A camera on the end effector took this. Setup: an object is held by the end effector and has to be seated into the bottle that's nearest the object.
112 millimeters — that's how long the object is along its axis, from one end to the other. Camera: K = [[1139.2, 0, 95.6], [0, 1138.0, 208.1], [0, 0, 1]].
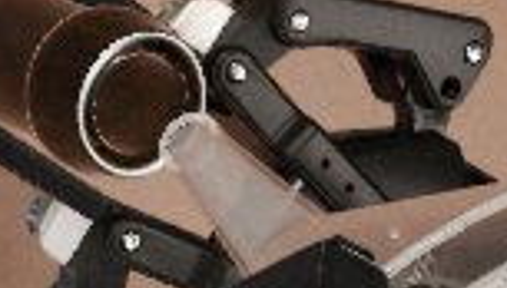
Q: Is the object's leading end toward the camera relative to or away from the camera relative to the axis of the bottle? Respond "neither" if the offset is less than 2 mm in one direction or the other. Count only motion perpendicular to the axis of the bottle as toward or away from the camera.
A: Away
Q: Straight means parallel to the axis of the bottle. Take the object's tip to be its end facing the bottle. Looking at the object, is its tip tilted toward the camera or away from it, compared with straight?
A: away
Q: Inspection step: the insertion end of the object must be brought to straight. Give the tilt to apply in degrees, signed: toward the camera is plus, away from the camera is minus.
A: 3°
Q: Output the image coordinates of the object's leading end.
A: (187, 141)
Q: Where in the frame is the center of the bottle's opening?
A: (142, 105)
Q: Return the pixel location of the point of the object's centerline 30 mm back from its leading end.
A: (259, 218)
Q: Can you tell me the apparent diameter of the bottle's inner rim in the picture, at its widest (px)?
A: 108 px
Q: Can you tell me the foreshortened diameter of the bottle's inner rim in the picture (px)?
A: 90 px
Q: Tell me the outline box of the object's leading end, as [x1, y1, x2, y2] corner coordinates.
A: [157, 111, 217, 170]
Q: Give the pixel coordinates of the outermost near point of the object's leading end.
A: (162, 130)
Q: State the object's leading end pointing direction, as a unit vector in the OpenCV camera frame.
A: [-0.34, -0.48, 0.81]
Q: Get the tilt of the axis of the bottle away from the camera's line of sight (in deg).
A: 34°
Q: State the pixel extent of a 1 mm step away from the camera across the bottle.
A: 4.5
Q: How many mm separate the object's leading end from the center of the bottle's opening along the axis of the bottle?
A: 2.7 mm
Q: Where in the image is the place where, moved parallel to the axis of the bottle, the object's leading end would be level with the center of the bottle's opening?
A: (180, 138)
